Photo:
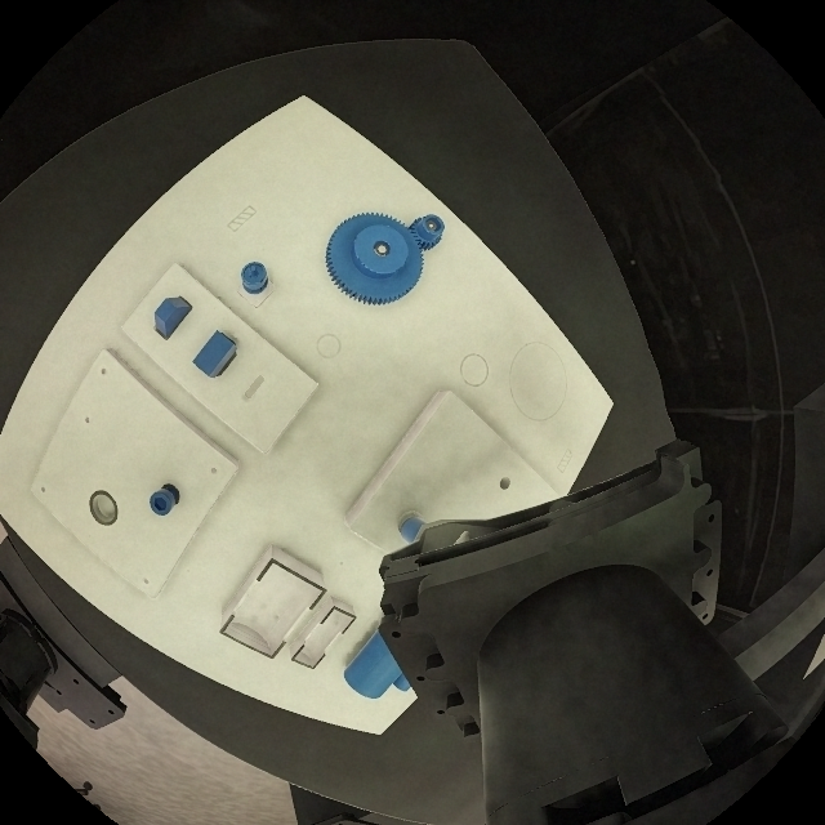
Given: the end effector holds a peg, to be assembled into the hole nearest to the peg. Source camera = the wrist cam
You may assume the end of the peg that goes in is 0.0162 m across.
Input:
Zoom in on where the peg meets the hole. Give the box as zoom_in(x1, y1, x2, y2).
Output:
zoom_in(340, 460, 470, 590)
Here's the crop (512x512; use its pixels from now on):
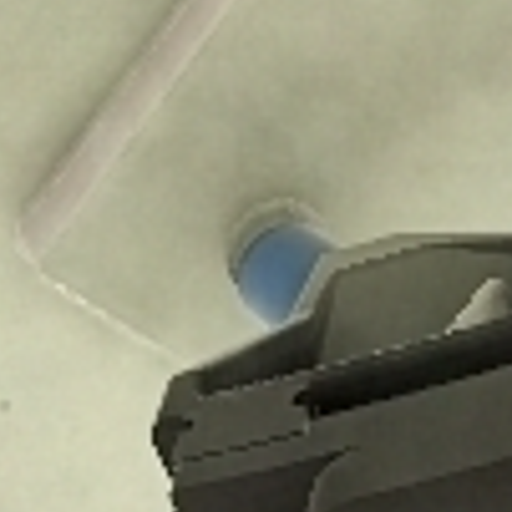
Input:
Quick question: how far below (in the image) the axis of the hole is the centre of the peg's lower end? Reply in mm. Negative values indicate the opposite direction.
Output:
-0.5
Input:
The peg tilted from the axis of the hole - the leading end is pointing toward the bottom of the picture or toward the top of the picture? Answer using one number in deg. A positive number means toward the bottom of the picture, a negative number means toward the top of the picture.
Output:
5
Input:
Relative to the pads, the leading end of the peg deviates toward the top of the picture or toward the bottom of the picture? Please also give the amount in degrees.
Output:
Unclear from this view: somewhere between 9 degrees up and 23 degrees down. A closer look or another angle would help.
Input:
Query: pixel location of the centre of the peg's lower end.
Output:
(286, 273)
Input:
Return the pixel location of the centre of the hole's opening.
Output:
(277, 250)
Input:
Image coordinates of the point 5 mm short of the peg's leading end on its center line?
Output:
(299, 282)
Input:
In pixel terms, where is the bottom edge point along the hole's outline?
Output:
(277, 299)
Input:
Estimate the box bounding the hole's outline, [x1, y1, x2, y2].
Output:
[227, 200, 325, 299]
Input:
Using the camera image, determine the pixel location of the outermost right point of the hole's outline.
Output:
(326, 243)
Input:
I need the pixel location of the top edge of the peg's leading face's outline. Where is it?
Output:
(285, 222)
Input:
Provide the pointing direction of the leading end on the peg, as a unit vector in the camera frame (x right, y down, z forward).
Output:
[-0.36, 0.05, 0.93]
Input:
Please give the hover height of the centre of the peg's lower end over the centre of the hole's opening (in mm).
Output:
11.5 mm
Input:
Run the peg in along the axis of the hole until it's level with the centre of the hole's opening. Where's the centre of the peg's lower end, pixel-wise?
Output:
(259, 249)
